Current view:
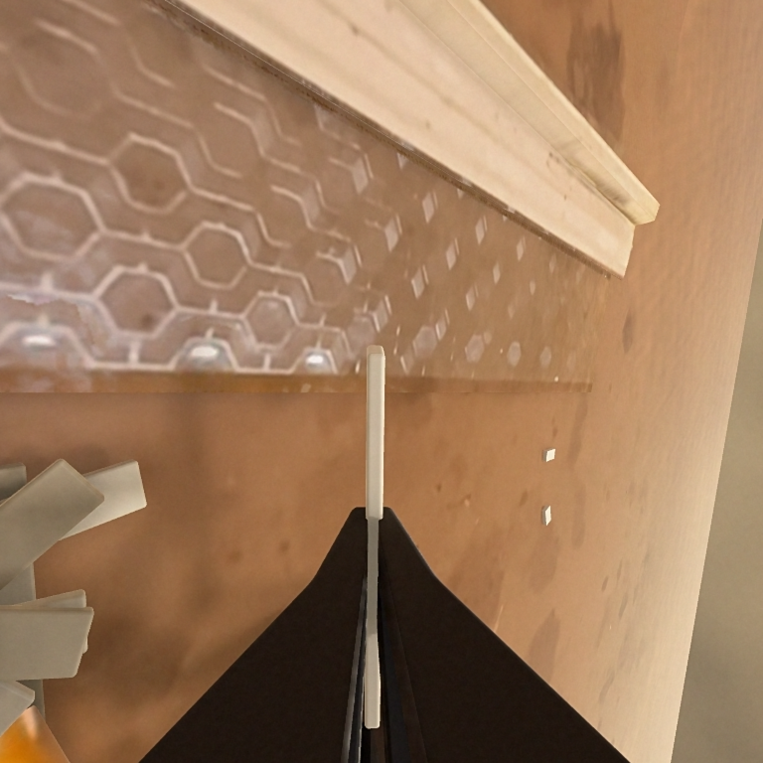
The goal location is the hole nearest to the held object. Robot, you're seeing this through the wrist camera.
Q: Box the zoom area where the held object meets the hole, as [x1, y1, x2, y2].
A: [260, 483, 540, 763]
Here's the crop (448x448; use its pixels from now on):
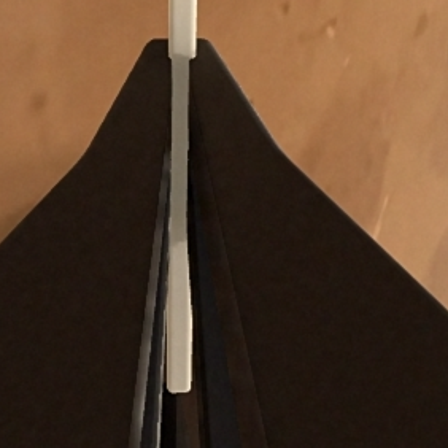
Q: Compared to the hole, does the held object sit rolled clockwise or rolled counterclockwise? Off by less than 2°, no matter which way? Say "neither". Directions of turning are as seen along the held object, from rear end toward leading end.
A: Clockwise
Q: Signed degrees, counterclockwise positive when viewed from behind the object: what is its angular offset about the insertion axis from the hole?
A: -10
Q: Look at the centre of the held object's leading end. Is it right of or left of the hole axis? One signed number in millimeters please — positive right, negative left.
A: +2
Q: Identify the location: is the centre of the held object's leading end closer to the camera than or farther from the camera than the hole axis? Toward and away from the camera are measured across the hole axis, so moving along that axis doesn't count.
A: Closer
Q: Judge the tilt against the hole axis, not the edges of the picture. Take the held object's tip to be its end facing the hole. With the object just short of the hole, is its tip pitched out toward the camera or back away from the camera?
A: Back away from the camera
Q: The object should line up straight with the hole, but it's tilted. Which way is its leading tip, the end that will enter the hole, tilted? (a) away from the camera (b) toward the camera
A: a
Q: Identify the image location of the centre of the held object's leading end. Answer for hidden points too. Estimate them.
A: [178, 360]
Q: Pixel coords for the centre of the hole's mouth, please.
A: [166, 421]
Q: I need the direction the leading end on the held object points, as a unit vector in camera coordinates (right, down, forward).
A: [-0.01, 0.98, 0.22]
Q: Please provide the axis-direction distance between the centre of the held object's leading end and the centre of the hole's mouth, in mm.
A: 14 mm
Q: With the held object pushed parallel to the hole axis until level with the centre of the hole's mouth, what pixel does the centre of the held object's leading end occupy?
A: [176, 438]
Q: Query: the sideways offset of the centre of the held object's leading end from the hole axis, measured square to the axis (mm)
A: 3 mm
